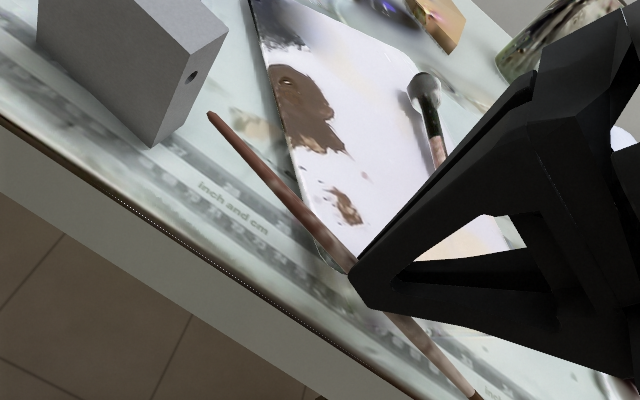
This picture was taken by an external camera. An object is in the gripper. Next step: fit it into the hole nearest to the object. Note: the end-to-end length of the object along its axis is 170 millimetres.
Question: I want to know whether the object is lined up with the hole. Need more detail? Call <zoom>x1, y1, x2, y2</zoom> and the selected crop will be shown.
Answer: <zoom>130, 40, 300, 210</zoom>
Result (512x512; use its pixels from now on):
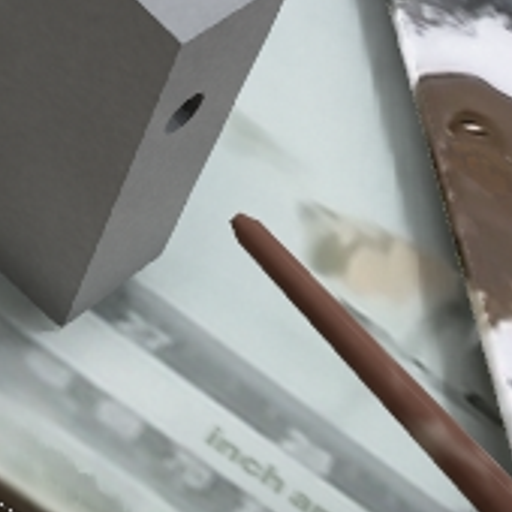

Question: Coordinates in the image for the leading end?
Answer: (235, 217)

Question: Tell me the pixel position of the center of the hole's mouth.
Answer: (184, 113)

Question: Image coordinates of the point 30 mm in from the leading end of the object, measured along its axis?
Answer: (433, 428)

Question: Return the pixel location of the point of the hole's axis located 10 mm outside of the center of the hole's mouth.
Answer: (253, 180)

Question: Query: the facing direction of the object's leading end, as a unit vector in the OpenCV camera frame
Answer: [-0.67, -0.73, -0.12]

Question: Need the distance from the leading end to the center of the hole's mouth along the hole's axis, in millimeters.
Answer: 12.0 mm

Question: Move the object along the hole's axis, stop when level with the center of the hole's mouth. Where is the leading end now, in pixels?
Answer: (149, 135)

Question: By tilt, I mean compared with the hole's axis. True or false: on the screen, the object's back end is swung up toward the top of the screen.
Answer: False

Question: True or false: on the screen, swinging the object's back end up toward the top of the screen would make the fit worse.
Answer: False

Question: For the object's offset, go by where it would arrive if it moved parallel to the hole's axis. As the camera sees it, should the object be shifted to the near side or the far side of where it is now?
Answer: the far side

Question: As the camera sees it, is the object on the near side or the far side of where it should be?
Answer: the near side

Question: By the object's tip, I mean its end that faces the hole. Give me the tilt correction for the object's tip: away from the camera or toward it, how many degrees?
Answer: Away from the camera, 4°

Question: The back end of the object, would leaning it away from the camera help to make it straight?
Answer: No
